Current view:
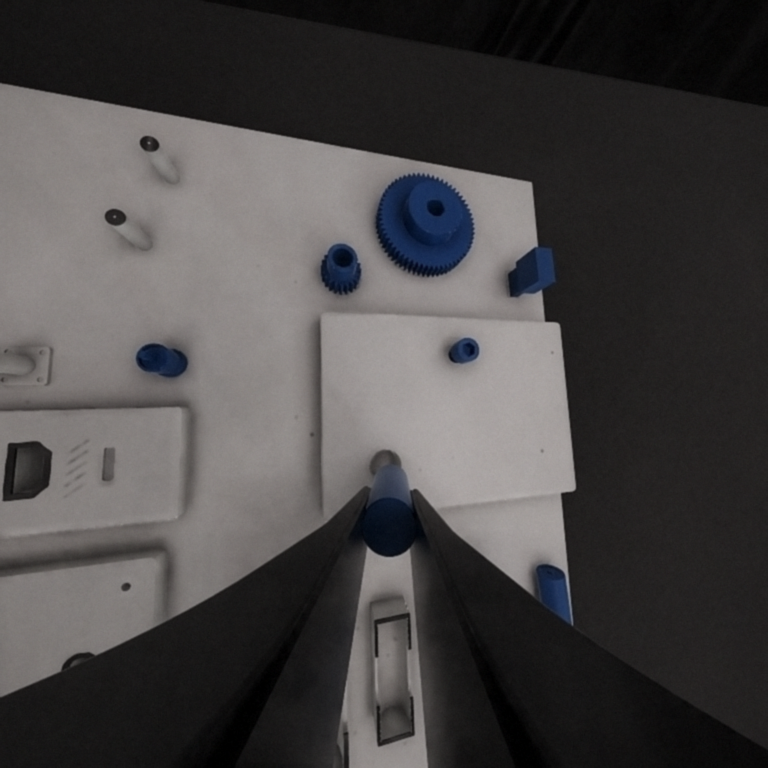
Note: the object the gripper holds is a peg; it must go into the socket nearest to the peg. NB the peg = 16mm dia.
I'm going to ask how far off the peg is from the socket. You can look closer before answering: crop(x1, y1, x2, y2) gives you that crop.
crop(340, 390, 510, 560)
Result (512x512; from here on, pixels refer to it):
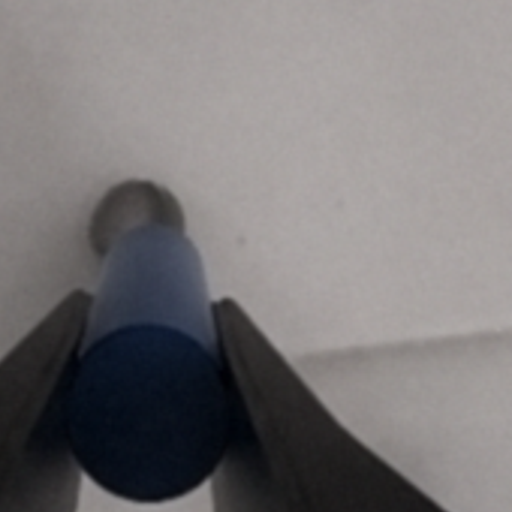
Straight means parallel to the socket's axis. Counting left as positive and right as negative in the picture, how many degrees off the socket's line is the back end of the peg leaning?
15°
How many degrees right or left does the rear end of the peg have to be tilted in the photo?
15° right.
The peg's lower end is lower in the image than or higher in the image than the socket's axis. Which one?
lower
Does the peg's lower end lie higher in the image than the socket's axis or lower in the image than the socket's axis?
lower
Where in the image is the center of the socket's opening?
(137, 229)
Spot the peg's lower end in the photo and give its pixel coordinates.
(153, 275)
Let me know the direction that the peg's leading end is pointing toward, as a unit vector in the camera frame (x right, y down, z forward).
[0.04, 0.11, 0.99]
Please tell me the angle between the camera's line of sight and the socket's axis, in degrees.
17
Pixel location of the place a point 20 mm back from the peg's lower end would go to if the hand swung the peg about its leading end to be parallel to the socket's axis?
(190, 315)
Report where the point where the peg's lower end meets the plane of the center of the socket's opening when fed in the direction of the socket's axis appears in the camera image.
(137, 256)
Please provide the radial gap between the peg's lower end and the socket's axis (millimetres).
4.5
